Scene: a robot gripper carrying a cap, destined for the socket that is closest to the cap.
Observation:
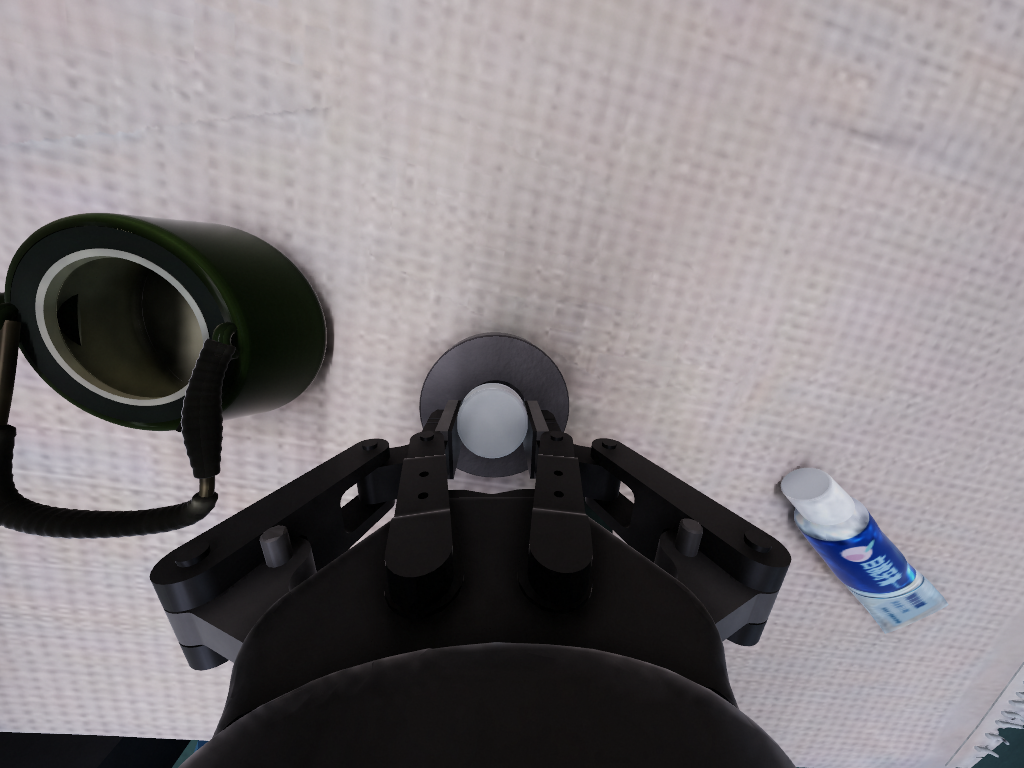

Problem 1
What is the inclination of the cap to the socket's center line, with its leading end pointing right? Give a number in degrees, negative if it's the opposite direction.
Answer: 0

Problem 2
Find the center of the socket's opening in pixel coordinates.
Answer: [495, 410]

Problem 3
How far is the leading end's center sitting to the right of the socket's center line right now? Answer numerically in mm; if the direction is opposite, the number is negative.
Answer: -2

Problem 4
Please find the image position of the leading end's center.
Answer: [492, 416]

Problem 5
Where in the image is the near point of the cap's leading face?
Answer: [491, 382]

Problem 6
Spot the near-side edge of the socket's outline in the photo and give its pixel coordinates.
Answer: [494, 380]

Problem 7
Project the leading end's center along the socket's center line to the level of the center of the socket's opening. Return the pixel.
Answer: [492, 407]

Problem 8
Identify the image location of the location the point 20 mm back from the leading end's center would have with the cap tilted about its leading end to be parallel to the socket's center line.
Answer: [493, 430]

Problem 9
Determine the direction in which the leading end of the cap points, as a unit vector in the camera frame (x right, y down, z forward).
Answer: [-0.06, -0.05, 1.00]

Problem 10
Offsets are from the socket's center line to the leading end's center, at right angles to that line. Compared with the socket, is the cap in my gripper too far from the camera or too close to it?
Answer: It's too close to the camera.

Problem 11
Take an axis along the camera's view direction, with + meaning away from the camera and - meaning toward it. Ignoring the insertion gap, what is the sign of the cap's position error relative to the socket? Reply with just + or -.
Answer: -

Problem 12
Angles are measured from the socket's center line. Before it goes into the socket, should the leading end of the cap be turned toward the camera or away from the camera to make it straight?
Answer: toward
